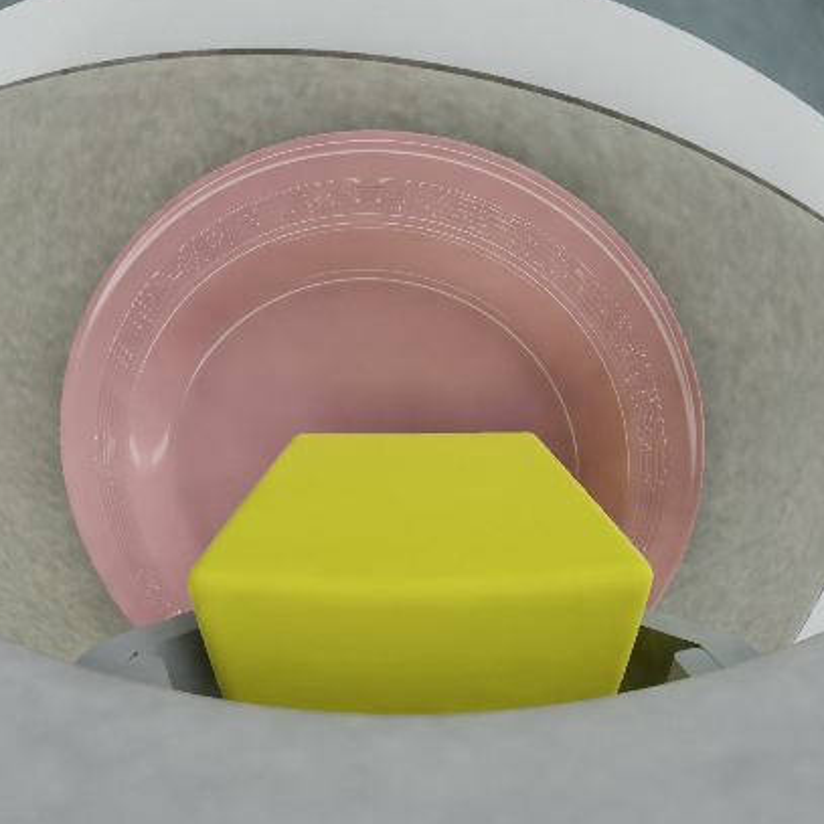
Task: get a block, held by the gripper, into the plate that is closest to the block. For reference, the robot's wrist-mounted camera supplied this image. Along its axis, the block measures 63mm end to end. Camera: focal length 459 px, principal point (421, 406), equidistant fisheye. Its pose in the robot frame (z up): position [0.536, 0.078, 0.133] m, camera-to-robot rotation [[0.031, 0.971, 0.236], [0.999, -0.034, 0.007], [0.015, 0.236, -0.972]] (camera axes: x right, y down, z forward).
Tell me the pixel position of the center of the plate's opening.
(361, 522)
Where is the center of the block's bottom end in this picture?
(415, 541)
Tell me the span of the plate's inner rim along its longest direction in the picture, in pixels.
632 px
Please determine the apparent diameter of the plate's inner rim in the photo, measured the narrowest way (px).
591 px
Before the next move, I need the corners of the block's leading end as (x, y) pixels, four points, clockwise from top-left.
(294, 432), (534, 430), (514, 623), (316, 626)
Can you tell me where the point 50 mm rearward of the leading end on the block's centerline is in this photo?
(420, 683)
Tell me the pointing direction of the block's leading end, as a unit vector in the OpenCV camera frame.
[-0.03, -0.22, 0.97]
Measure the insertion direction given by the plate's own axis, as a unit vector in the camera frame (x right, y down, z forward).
[-0.01, -0.24, 0.97]
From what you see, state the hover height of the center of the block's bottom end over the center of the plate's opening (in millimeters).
3.4 mm
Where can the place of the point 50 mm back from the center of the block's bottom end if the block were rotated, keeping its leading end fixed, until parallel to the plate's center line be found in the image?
(416, 685)
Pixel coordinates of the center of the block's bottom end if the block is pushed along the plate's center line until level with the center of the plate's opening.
(415, 535)
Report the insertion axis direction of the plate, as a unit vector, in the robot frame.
[0.00, 0.00, -1.00]
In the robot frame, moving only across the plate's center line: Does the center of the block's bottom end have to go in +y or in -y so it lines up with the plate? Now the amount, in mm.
-y, 14.2 mm
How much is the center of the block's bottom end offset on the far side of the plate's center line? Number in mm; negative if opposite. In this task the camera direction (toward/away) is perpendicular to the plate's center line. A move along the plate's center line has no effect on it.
+2.1
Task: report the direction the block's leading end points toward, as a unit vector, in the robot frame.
[0.01, -0.01, -1.00]
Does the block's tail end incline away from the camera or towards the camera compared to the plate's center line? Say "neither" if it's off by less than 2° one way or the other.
neither
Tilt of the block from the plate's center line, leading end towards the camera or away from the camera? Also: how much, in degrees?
Away, 1°
